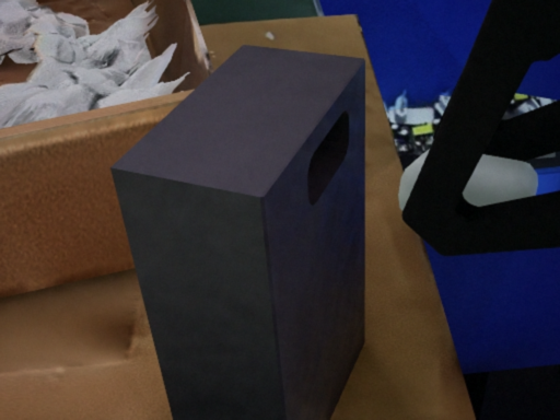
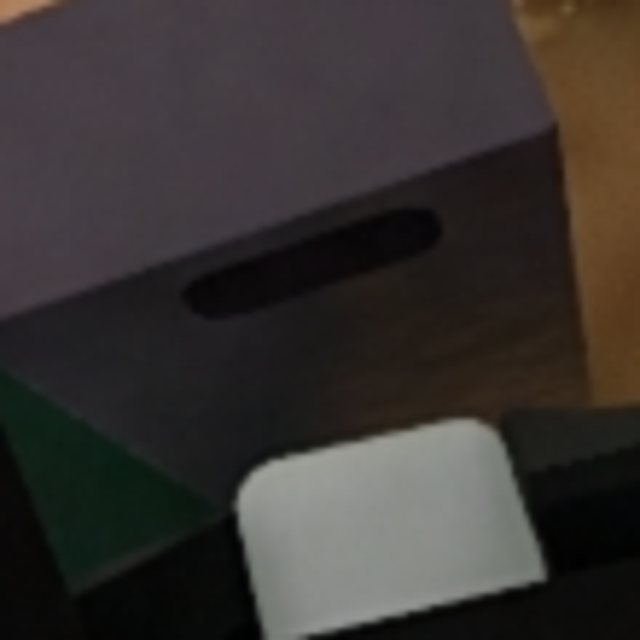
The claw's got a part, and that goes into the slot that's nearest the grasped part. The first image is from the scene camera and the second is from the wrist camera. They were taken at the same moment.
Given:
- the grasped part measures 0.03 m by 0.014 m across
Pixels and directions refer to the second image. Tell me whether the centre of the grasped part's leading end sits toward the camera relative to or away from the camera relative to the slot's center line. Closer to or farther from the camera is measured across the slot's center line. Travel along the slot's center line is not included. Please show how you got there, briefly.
The second image: leading end at (359, 446), slot at (312, 265)
The first image: leading end at (409, 177), slot at (329, 156)
Let g be the gap along the axis, d the offset away from the second image's camera, and s the offset to the right in the second image
s ≈ -0.6 mm
In the second image it looks 20.4 mm out along the axis: 0.92 g + 0.39 d = 20.4
In the first image it looks 1.9 mm across the axis (down is positive): 0.89 d - 0.46 s = 1.9
Solving: g = 21.4 mm, d = 1.8 mm
Answer: away
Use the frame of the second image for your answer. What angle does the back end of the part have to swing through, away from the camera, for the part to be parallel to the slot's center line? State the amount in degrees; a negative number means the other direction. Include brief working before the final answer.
If it were straight, the part would be seen about 75° from end-on
It's seen about 76° from end-on
Its back end leans 76 - 75 = 1° away from the camera, so its leading end points toward the camera
Answer: -1
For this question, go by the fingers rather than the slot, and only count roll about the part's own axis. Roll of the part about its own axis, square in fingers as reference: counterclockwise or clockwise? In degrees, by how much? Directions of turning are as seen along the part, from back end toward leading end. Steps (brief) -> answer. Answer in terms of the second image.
Across its leading end, its midline runs from (241, 472) to (473, 420)
Square in the fingers, that would run from (246, 483) to (475, 408)
So it's rolled about 21° clockwise
Answer: 21 deg clockwise
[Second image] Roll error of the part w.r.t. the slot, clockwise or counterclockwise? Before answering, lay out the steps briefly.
Across its leading end, its midline runs from (241, 472) to (473, 420)
Matched to the slot, that would run from (245, 482) to (476, 409)
So it's rolled about 20° clockwise
Answer: clockwise
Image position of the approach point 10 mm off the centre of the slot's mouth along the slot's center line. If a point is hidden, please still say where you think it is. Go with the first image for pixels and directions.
(366, 162)
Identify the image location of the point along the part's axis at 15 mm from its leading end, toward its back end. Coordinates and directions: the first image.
(469, 189)
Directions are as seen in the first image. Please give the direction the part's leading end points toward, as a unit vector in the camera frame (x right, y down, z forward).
[-0.92, -0.20, 0.34]
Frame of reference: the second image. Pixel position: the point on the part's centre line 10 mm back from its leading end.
(386, 536)
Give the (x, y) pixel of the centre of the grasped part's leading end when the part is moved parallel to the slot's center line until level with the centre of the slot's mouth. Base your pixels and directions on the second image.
(308, 272)
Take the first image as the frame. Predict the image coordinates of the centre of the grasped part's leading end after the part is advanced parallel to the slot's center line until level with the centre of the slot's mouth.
(328, 164)
